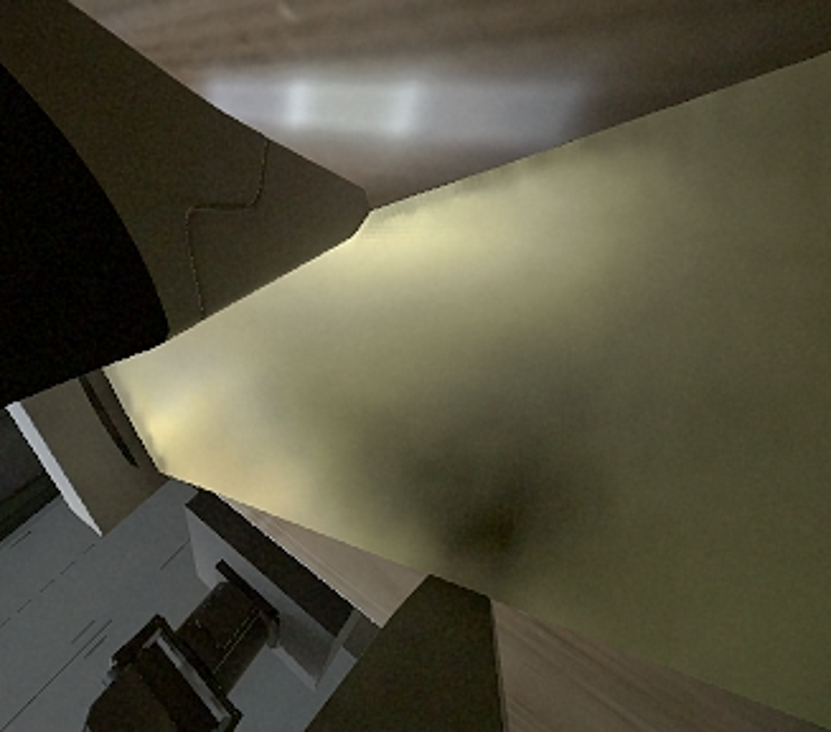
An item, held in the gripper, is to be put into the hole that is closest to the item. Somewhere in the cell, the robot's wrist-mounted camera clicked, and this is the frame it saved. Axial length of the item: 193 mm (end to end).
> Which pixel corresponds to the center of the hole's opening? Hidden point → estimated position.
(91, 394)
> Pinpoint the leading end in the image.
(119, 398)
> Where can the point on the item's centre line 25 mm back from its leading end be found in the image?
(148, 402)
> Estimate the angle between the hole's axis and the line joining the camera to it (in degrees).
21
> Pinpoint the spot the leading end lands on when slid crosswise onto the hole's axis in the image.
(96, 395)
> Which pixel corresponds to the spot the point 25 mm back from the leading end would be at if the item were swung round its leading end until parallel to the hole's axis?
(147, 402)
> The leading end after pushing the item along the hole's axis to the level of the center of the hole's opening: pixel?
(113, 397)
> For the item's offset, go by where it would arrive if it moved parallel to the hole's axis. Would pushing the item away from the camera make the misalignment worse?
Yes
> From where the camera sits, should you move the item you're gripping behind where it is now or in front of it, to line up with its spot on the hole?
In front
